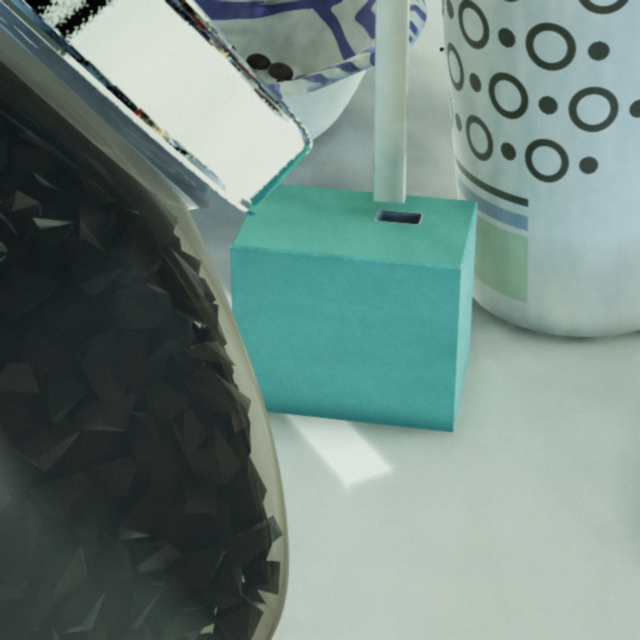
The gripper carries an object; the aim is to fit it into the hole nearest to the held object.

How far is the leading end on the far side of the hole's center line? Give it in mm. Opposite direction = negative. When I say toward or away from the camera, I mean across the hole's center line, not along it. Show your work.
Leading end at (389, 199), hole at (399, 217)
Gap along the axis ≈ 4.0 mm
Pushed straight in, it lands at (388, 215)
Its miss has a component of 1.6 px farther from the camera
Scale that way ≈ 2.04 px/mm
Offset = 1.6 / 2.04 = 0.8 mm
=> 0.8
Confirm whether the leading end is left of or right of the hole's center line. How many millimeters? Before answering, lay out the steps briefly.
Leading end at (389, 199), hole at (399, 217)
Gap along the axis ≈ 4.0 mm
Pushed straight in, it lands at (388, 215)
Its miss has a component of 10.2 px left
Scale that way ≈ 4.32 px/mm
Offset = 10.2 / 4.32 = 2.4 mm
=> Left, 2.4 mm
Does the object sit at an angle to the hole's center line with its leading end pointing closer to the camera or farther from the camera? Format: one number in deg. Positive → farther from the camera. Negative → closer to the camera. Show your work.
Leading end at (389, 199)
30 mm back along its center line: (392, 75)
If it were straight, that would be at (391, 79)
The difference has a component of 3.9 px farther from the camera
At about 1.81 px/mm, that's 3.9 / 1.81 = 2.2 mm
Its top leans asin(2.2 / 30) = 4° that way, so its leading end points closer to the camera
=> -4
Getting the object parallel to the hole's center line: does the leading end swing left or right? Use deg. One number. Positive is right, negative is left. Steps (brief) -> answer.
Leading end at (389, 199)
30 mm back along its center line: (392, 75)
If it were straight, that would be at (391, 79)
The difference has a component of 0.4 px right
At about 4.51 px/mm, that's 0.4 / 4.51 = 0.1 mm
Its top leans asin(0.1 / 30) = 0° that way
=> 0
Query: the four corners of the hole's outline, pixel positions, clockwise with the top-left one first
(379, 209), (421, 213), (418, 224), (376, 220)
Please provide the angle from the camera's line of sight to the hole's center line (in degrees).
62°
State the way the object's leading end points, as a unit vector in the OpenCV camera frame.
[0.00, 0.89, 0.46]
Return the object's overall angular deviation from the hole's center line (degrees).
4°
